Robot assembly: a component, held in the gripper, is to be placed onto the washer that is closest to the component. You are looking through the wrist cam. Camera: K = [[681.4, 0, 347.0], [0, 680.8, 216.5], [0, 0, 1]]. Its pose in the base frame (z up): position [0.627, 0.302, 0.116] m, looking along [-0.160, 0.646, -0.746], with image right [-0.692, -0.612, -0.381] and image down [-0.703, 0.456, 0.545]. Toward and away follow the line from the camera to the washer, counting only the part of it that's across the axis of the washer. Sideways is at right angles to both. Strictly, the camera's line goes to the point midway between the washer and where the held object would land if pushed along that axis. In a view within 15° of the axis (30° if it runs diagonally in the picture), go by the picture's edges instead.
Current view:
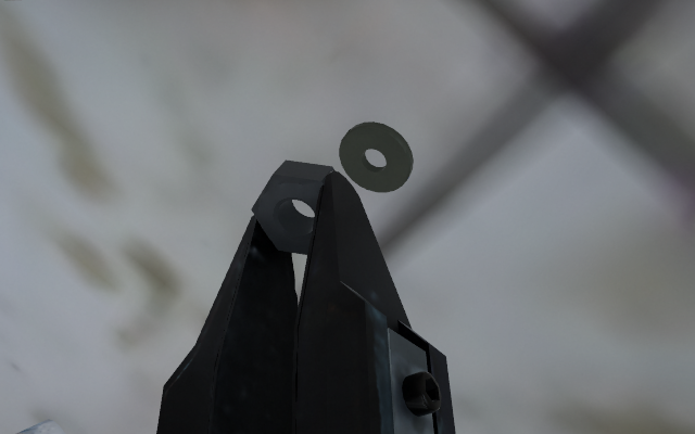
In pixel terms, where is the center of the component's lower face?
[310, 198]
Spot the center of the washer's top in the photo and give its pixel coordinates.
[373, 160]
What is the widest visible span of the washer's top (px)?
77 px
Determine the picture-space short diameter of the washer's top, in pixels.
62 px
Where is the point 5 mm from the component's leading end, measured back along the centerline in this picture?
[301, 211]
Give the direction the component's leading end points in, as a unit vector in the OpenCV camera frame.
[0.28, -0.46, 0.85]
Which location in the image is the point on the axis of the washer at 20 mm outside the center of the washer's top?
[335, 213]
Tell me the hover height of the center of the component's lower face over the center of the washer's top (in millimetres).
22 mm
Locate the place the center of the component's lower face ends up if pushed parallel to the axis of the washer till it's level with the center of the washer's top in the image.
[355, 142]
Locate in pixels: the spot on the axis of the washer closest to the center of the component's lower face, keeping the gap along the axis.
[331, 218]
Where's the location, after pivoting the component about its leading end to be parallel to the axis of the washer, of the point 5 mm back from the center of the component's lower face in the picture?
[298, 213]
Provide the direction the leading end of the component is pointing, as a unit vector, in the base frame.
[0.00, 0.17, -0.99]
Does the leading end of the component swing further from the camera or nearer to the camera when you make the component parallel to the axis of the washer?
Nearer
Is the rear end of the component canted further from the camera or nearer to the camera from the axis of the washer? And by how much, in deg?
Nearer, 10°
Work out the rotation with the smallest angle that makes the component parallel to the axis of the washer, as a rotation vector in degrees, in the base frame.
[-10, 0, 0]
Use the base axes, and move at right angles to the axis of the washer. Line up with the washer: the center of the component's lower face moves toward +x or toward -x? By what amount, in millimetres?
-x, 5 mm
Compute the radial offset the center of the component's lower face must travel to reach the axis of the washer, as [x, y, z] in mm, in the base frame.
[-5.3, -0.1, 0.0]
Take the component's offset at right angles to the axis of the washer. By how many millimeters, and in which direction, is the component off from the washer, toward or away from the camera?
1 mm toward the camera
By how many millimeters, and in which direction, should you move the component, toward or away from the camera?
1 mm away from the camera
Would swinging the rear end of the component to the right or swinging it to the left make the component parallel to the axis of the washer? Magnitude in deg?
Left, 2°
